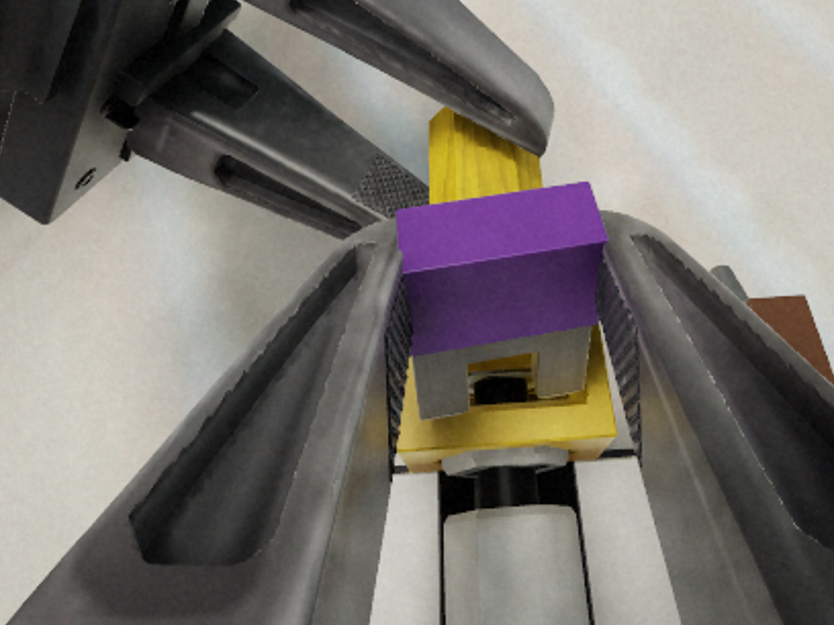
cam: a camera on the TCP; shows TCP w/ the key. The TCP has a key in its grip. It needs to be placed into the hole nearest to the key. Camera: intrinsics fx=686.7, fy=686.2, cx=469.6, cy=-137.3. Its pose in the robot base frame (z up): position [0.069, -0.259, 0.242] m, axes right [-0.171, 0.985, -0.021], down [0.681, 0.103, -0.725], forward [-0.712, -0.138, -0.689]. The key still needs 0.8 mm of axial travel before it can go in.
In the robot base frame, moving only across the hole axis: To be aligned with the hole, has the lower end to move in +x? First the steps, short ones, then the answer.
Move right ≈ 0.3 mm, along [-0.17, 0.99, 0.00]
Move down in the image ≈ -2.2 mm, along [0.99, 0.17, 0.00]
x: 0.3 × -0.17 + -2.2 × 0.99 = -2.2 mm
=> no
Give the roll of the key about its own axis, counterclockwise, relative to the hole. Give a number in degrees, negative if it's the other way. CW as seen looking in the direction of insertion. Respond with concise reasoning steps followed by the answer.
Across its lower end, its midline runs from (424, 413) to (575, 386)
Matched to the hole, that would run from (424, 405) to (576, 394)
So it's rolled about 6° counterclockwise
=> 6
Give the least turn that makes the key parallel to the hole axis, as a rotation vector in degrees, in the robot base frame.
[-3, 14, 0]
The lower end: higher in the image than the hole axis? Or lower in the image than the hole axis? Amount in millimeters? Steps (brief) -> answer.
Lower end at (500, 399), hole at (502, 382)
Gap along the axis ≈ 0.8 mm
Pushed straight in, it lands at (500, 400)
Its miss has a component of 18.4 px down in the image
Scale that way ≈ 8.34 px/mm
Offset = 18.4 / 8.34 = 2.2 mm
=> lower, 2.2 mm
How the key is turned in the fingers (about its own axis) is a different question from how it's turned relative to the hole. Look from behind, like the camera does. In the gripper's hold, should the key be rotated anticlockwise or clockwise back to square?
It should be rotated clockwise by 8 degrees.
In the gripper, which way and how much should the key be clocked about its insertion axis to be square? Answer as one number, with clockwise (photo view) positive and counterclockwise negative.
8°
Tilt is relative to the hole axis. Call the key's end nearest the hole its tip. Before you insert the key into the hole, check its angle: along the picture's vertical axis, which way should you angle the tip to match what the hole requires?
Up
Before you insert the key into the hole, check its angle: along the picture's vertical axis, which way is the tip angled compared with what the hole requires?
Down
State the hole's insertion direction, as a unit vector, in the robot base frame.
[0.00, 0.00, -1.00]
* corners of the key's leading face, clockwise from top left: (424, 403), (572, 375), (577, 396), (425, 424)
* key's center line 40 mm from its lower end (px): (500, 236)
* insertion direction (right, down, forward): [0.02, 0.72, 0.69]
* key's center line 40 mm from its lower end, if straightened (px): (504, 330)
